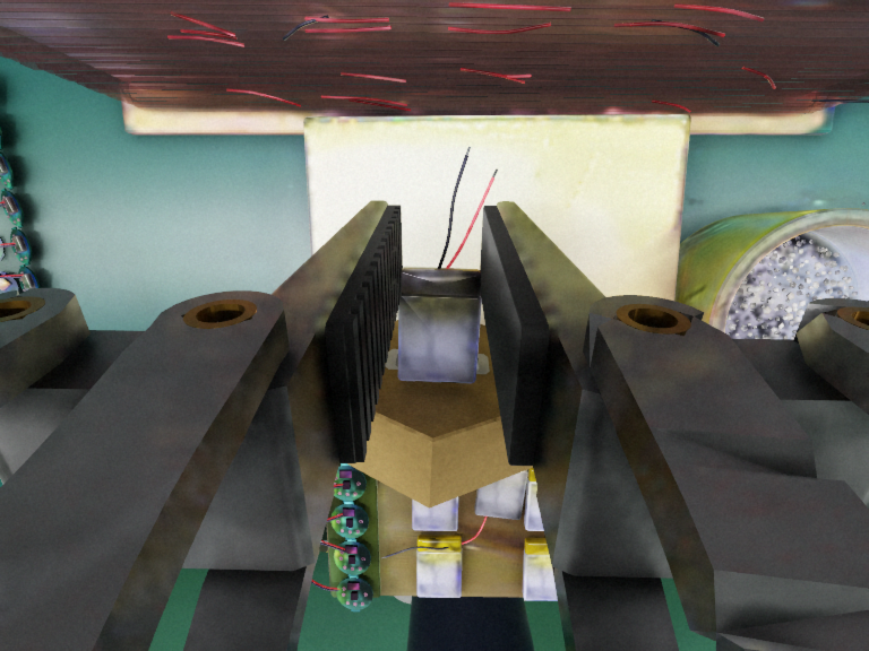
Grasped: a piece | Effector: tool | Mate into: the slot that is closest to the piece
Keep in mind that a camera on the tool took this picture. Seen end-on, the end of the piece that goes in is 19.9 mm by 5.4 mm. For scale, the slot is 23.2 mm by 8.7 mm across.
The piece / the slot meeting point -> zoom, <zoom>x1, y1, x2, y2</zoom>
<zoom>150, 100, 600, 550</zoom>
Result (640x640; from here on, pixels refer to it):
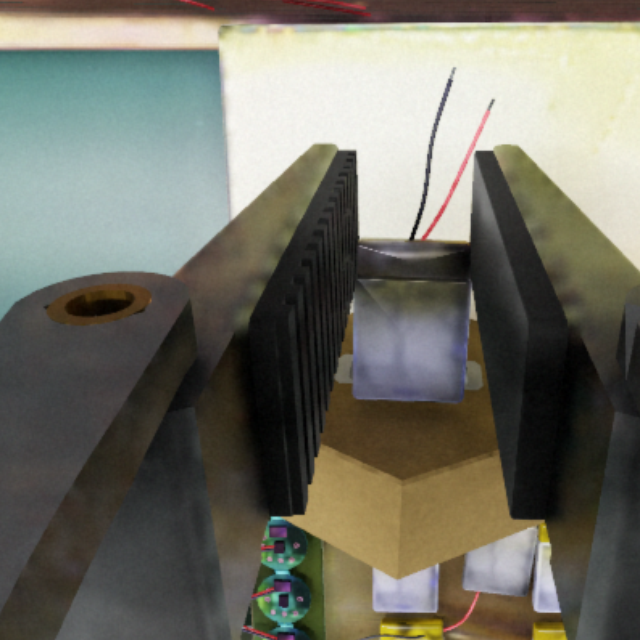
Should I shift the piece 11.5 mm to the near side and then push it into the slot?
Not yet. That move goes the wrong way. Swing the piece's rear end 9 degrees to the near side, pivoting on its leading end. Shift the piece 11.5 mm to the far side. Then push it straight in.
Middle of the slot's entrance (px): (408, 371)
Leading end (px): (407, 396)
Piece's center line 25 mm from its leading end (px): (413, 263)
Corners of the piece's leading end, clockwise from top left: (354, 388), (461, 392), (463, 405), (351, 401)
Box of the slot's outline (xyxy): [348, 357, 468, 386]
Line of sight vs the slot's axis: 58 degrees
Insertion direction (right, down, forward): [-0.04, 0.88, 0.46]
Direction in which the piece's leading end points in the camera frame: [-0.04, 0.94, 0.33]
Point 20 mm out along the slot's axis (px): (413, 279)
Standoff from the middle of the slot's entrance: 1.7 mm
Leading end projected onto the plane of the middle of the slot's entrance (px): (407, 404)
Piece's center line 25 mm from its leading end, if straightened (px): (414, 270)
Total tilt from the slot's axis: 9 degrees
